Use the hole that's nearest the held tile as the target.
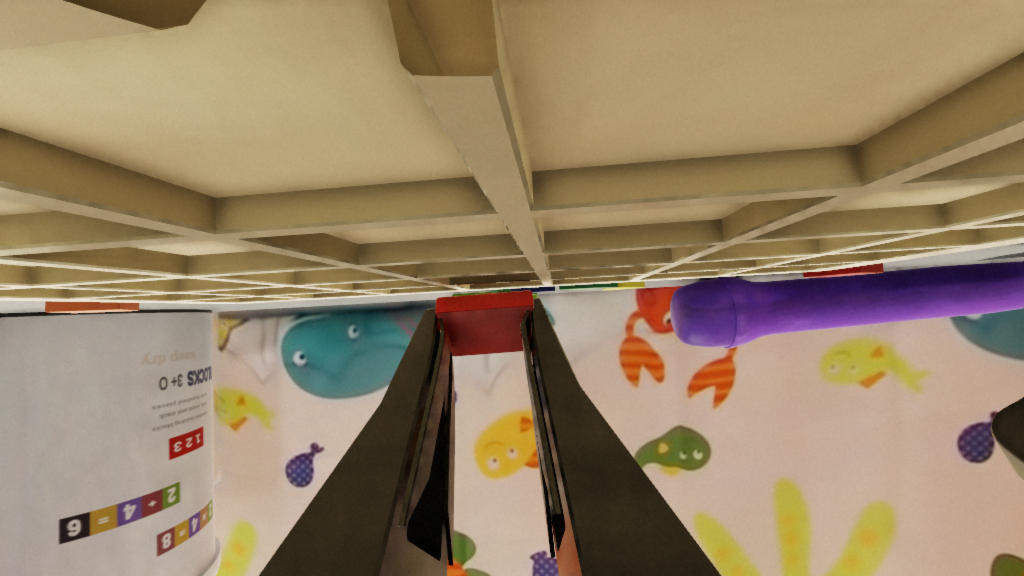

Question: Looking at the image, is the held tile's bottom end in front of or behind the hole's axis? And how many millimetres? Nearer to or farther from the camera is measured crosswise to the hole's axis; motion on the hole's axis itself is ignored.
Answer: Can't tell exactly from this view: probably between 1.0 mm in front and 14.0 mm behind. A closer look or another angle would help.
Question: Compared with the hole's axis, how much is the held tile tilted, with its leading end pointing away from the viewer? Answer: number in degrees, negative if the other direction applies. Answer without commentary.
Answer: +32
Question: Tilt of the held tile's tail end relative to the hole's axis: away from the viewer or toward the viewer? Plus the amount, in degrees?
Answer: 32 degrees toward
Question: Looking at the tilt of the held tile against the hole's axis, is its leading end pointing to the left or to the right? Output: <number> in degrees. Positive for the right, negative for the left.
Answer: +1
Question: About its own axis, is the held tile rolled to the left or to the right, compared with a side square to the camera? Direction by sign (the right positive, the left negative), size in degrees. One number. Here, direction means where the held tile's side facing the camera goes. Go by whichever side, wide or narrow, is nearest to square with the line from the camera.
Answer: -5
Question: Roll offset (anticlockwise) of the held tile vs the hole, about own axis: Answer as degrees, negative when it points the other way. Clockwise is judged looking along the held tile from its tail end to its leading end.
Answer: -4
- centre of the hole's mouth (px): (486, 279)
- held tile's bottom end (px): (488, 318)
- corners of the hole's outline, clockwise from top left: (421, 278), (534, 272), (539, 279), (449, 285)
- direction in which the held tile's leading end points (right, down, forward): [-0.05, -0.82, 0.58]
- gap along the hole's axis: 10.2 mm
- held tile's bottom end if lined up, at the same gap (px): (488, 318)
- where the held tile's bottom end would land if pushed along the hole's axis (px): (487, 282)
